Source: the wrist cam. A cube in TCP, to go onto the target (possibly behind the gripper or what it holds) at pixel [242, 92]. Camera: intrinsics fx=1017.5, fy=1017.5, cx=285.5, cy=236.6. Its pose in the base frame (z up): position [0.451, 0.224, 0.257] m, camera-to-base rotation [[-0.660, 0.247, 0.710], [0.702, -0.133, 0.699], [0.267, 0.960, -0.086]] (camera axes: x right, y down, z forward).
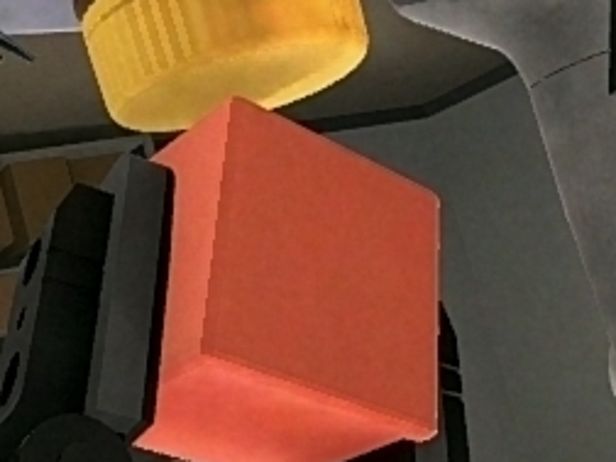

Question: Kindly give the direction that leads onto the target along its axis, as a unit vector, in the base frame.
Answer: [0.00, 0.00, -1.00]
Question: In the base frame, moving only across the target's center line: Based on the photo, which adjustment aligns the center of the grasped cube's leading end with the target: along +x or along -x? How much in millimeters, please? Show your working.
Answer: Move right ≈ 0.7 mm, along [-0.70, 0.72, 0.00]
Move to the far side ≈ -0.2 mm, along [0.72, 0.70, 0.00]
x: 0.7 × -0.7 + -0.2 × 0.72 = -0.6 mm
Final answer: -x, 0.6 mm
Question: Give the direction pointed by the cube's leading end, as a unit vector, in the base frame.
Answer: [0.07, 0.50, -0.86]
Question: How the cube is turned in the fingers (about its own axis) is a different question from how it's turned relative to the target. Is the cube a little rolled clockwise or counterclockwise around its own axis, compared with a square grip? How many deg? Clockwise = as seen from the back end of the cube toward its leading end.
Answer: clockwise, 8°
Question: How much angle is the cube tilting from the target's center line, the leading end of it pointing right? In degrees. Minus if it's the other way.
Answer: 18
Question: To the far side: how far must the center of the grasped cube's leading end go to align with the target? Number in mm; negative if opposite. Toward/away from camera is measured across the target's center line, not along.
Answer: -0.2
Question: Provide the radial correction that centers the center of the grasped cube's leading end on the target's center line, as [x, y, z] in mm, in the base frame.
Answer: [-0.6, 0.3, 0.0]
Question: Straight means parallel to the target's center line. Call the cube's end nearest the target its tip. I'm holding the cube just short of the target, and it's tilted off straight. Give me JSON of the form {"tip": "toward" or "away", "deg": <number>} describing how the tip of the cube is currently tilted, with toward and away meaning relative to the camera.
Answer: {"tip": "away", "deg": 25}
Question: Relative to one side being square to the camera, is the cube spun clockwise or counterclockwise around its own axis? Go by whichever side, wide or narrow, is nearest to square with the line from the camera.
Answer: clockwise
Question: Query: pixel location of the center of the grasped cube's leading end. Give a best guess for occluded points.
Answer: (265, 194)
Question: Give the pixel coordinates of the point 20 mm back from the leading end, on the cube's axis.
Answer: (252, 323)
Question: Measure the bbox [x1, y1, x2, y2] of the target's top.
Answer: [114, 43, 369, 134]
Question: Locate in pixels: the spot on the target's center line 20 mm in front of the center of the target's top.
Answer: (279, 226)
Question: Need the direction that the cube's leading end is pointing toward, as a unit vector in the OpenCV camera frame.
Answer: [0.08, -0.88, 0.47]
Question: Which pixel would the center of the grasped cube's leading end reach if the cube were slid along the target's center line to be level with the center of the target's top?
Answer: (238, 93)
